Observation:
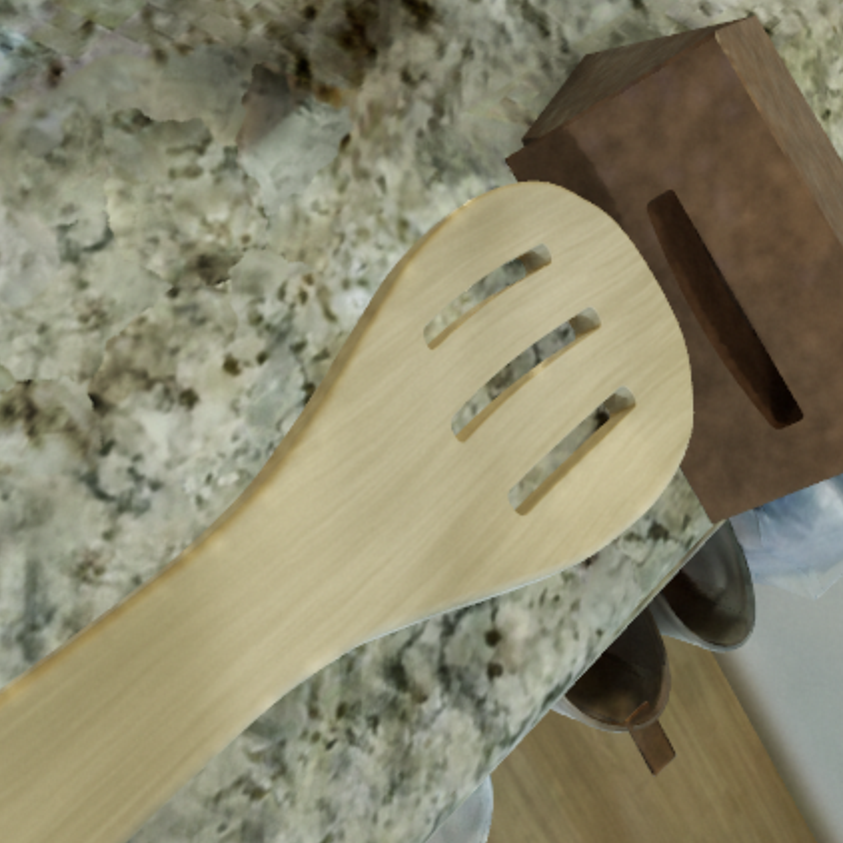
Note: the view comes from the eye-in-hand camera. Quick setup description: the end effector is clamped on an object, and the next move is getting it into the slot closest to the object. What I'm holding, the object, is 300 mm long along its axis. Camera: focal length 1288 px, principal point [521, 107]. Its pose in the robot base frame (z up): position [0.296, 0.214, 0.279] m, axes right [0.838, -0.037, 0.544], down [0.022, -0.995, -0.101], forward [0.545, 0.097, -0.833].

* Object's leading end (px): [644, 280]
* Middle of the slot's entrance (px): [718, 312]
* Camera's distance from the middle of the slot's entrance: 28.3 cm
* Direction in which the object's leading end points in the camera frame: [0.46, -0.21, 0.86]
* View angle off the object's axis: 30°
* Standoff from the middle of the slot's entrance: 0.0310 m
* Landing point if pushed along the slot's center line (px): [694, 238]
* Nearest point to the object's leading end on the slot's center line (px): [670, 361]

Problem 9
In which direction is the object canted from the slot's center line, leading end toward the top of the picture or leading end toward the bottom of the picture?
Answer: Up

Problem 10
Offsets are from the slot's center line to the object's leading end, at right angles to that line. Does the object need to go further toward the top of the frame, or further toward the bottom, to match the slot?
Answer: Further toward the bottom

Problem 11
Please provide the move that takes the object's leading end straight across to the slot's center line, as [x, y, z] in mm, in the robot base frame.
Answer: [4.9, -15.9, 0.8]

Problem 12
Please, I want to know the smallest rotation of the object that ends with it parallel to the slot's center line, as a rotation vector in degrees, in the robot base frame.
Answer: [-2, 2, -2]

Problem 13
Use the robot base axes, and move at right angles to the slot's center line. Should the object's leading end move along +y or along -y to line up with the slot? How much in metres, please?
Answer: -y, 0.0159 m

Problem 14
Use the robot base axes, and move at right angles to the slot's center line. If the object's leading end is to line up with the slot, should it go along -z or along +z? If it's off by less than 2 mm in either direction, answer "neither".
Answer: neither

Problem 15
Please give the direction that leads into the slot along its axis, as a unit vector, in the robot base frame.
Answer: [0.84, 0.24, -0.49]

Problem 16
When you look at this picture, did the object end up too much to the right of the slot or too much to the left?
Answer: left

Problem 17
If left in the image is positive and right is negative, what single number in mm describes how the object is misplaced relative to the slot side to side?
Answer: +5.7 mm

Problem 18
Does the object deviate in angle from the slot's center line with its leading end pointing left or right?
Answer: Right
